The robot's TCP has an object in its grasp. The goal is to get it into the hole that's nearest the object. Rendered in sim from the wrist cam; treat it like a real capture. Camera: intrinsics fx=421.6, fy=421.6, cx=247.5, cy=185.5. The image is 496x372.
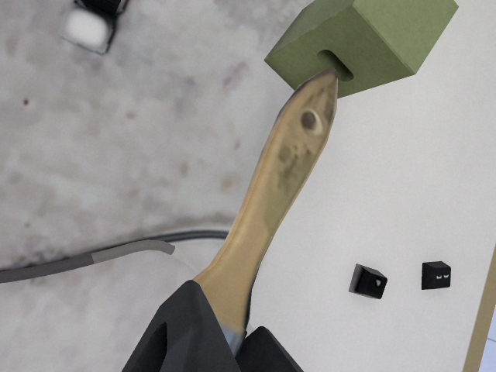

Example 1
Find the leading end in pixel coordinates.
(331, 70)
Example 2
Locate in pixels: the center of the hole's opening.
(335, 66)
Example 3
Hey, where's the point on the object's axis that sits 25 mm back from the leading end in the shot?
(312, 111)
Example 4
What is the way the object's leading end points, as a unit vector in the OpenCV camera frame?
[0.40, -0.78, 0.47]
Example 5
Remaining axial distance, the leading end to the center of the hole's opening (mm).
3.1 mm
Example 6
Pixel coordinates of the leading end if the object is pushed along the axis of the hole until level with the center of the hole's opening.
(335, 65)
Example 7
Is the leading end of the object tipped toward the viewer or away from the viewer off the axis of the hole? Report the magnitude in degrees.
Away, 14.8°
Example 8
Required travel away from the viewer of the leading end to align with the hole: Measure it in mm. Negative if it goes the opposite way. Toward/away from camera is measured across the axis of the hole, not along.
0.5
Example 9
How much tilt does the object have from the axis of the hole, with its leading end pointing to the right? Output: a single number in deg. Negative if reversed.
-7.3
